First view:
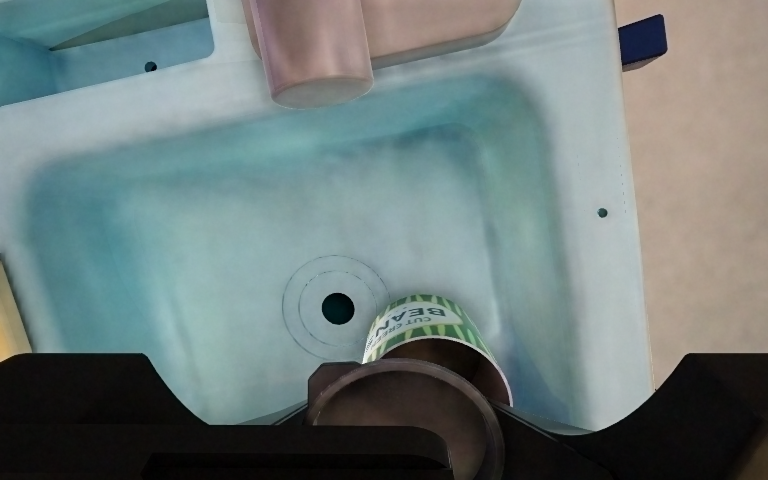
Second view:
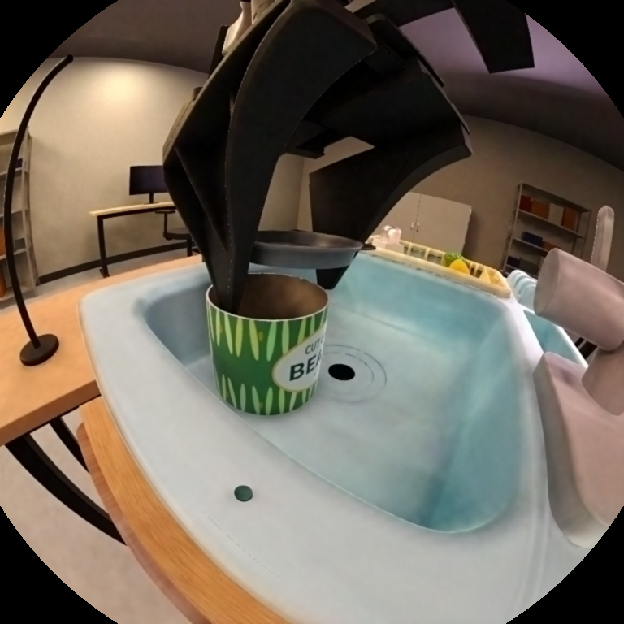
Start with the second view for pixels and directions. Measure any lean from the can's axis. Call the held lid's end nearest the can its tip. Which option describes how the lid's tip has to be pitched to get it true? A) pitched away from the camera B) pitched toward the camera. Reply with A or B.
A
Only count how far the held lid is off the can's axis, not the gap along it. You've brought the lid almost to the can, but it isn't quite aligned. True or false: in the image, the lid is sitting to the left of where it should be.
False
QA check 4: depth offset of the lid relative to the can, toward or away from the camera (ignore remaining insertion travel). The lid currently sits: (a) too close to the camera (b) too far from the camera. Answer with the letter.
b
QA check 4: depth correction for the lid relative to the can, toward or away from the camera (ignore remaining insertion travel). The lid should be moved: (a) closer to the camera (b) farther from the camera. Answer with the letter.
a
